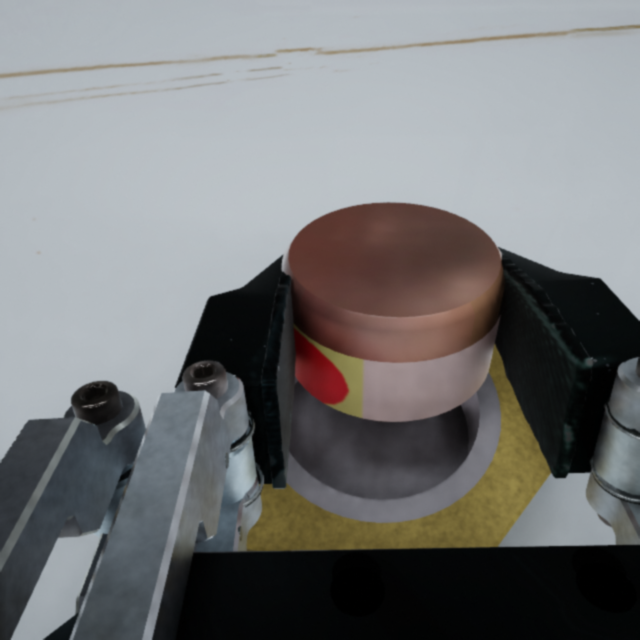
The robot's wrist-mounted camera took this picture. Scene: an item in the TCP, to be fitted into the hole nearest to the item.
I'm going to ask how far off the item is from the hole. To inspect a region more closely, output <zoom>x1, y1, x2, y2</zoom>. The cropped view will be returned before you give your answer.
<zoom>140, 210, 520, 590</zoom>
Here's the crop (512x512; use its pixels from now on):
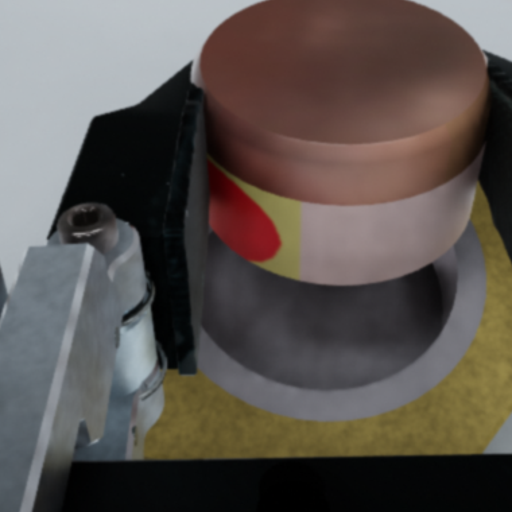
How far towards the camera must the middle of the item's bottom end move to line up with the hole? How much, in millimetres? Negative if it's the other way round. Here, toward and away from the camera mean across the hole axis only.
9.1
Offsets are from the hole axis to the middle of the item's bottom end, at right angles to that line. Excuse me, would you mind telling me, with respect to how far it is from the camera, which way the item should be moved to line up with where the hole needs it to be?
Nearer the camera
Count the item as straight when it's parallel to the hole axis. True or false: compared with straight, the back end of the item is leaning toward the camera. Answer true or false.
false
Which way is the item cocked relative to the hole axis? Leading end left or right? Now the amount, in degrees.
right, 3.1°
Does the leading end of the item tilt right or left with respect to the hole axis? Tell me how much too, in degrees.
right, 3.1°
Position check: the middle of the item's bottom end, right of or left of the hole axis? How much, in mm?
right, 1.0 mm
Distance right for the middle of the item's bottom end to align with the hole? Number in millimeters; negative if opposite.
-1.0
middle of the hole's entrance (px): (318, 255)
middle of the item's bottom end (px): (332, 188)
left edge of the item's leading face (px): (205, 177)
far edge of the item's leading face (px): (343, 111)
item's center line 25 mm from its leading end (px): (339, 65)
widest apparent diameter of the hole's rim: 277 px
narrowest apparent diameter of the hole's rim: 240 px
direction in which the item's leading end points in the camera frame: [0.03, 0.78, 0.63]
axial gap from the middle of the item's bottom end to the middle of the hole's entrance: 7.5 mm
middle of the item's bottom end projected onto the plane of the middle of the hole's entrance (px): (329, 212)
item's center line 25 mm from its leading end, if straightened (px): (346, 90)
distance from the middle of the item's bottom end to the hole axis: 9.1 mm
